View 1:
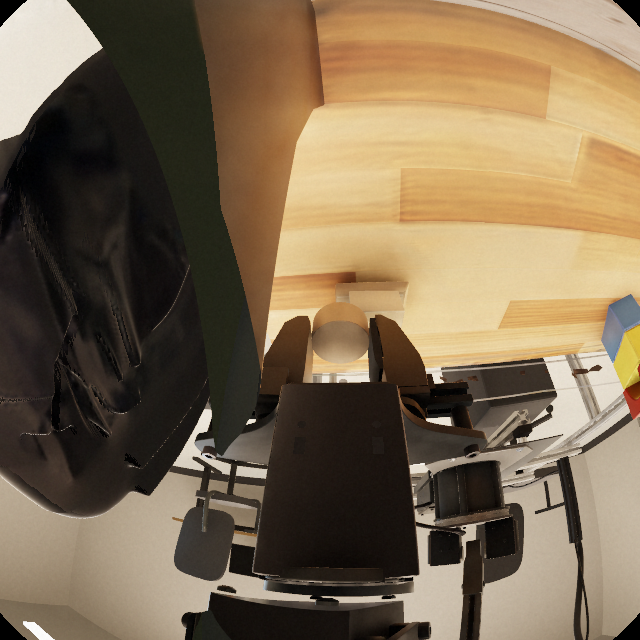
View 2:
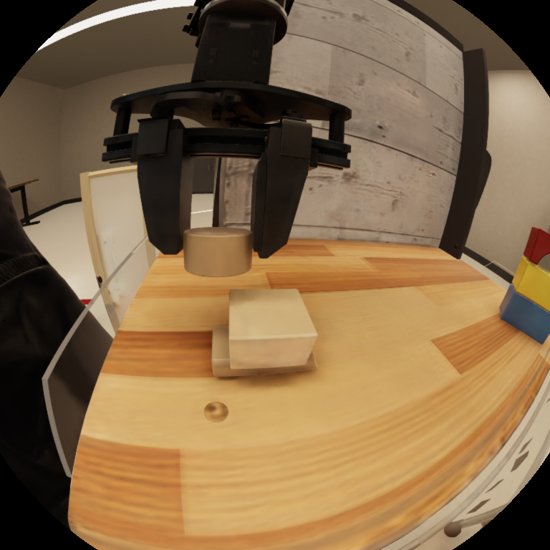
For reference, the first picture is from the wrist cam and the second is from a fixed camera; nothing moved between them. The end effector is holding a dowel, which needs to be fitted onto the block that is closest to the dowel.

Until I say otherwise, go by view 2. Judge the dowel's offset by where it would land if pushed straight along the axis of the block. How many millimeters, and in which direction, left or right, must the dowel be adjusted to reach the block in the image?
19.9 mm, right
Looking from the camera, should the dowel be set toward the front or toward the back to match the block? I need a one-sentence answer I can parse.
It should be set toward the front.
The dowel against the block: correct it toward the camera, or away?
toward the camera
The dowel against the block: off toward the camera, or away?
away
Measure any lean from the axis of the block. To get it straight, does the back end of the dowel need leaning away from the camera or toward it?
Toward the camera
